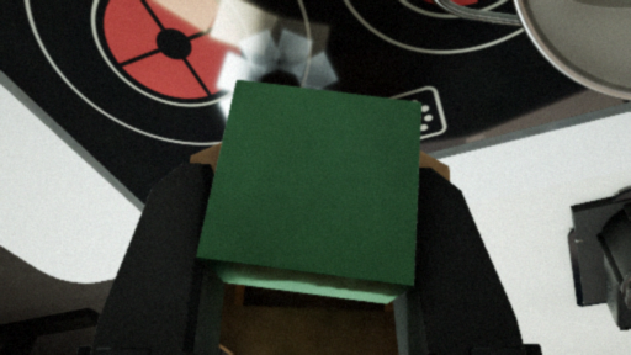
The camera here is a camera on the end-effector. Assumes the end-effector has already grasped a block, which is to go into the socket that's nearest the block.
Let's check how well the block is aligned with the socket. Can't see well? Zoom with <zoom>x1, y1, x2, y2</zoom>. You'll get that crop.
<zoom>180, 75, 460, 355</zoom>
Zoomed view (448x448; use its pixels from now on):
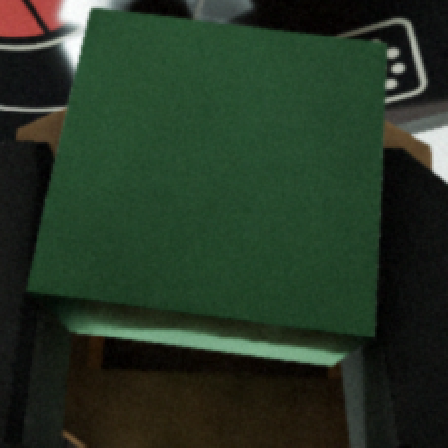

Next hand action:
Turn the block 4.8° counterclockwise, as seen from its tail end. Shift the block 0.9 mm right. Then push it straight in.

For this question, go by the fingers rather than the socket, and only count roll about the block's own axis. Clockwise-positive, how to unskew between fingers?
-7.6°

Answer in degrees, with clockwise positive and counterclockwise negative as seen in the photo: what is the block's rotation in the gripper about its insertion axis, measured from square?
+7.6°
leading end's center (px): x=214, y=223
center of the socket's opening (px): x=219, y=252
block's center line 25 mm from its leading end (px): x=220, y=160
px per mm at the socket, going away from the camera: 5.7
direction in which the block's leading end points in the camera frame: [-0.03, 0.37, 0.93]
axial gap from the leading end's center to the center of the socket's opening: 16.2 mm
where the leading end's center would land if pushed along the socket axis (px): x=214, y=251
